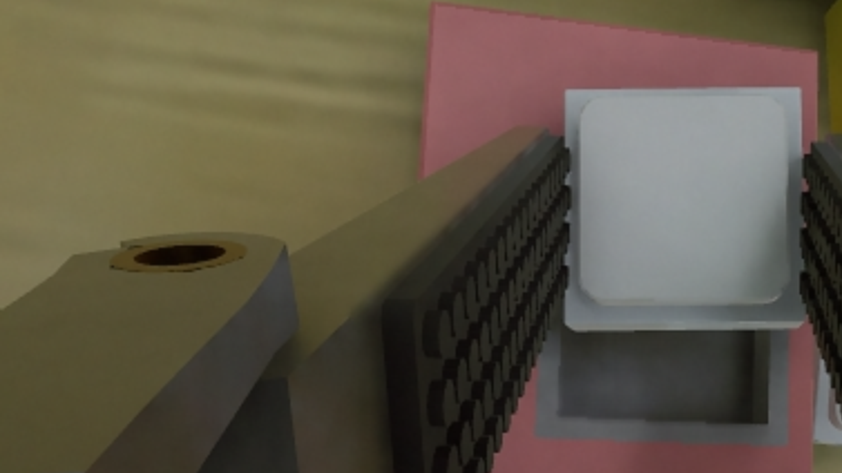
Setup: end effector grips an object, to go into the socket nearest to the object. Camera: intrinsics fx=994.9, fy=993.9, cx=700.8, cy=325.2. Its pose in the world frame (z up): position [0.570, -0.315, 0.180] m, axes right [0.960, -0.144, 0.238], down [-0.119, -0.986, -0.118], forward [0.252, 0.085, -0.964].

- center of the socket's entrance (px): x=668, y=314
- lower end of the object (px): x=684, y=219
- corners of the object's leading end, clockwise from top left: x=572, y=111, x=793, y=109, x=798, y=328, x=572, y=331
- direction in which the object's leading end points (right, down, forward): [-0.01, 0.10, 0.99]
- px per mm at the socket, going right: 6.5

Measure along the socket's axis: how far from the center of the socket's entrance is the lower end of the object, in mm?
Hard to tell when looking along the axis: about 2 to 19 mm. A side view would help.
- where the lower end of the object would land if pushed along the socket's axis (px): x=664, y=238

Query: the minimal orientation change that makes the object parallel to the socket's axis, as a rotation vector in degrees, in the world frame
[1, 13, 0]

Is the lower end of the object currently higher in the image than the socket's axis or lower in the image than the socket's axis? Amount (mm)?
higher, 11.7 mm

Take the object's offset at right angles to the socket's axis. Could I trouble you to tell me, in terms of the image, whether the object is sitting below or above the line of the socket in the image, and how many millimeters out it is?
Above, 11.7 mm

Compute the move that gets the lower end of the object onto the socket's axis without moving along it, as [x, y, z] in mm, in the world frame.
[-1.1, -11.7, 0.0]

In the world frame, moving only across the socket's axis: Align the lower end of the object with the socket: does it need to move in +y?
no

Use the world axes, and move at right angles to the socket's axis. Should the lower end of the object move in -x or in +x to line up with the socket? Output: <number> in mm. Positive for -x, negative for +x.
1.1

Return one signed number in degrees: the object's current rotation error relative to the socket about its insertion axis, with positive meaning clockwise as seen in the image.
-2.6

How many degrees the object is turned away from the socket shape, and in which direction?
2.6° counterclockwise

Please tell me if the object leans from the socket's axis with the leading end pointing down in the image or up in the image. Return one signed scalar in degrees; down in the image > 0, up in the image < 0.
-1.2
